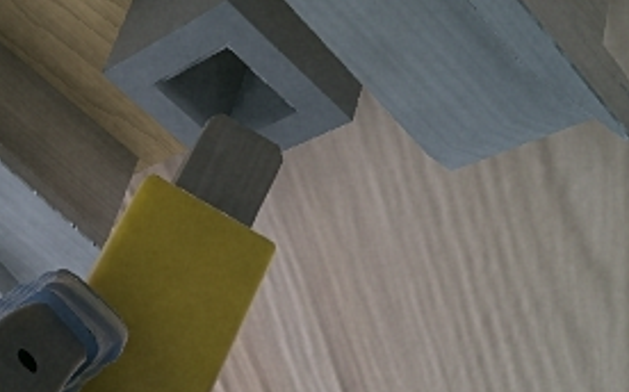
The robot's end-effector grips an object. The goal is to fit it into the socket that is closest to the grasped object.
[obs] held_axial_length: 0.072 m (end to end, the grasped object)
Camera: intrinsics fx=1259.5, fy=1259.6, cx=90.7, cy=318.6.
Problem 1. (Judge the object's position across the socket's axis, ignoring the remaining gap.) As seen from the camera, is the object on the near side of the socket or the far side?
near

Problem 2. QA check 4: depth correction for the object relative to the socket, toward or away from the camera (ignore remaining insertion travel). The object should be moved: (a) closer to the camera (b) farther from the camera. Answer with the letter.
b

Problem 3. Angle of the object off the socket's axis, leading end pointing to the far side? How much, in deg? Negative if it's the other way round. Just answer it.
2

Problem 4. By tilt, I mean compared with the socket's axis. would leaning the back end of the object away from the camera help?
yes

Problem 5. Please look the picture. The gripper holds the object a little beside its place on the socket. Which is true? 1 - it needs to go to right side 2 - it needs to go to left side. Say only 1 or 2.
2

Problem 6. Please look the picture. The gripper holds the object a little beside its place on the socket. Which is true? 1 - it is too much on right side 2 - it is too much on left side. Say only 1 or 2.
1

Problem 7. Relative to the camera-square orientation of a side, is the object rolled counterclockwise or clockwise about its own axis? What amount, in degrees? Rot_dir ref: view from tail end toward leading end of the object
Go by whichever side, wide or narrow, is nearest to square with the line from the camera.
clockwise, 5°

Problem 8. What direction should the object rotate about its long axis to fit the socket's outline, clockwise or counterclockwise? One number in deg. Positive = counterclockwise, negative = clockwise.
-24

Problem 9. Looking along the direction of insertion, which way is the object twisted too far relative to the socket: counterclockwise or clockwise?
counterclockwise
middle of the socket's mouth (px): (224, 97)
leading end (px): (238, 146)
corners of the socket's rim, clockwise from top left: (156, 85), (225, 47), (293, 110), (223, 143)
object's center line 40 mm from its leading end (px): (130, 359)
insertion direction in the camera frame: [0.31, -0.82, 0.49]
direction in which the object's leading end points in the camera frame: [0.41, -0.76, 0.51]
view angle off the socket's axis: 49°
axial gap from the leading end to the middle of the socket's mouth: 10.5 mm
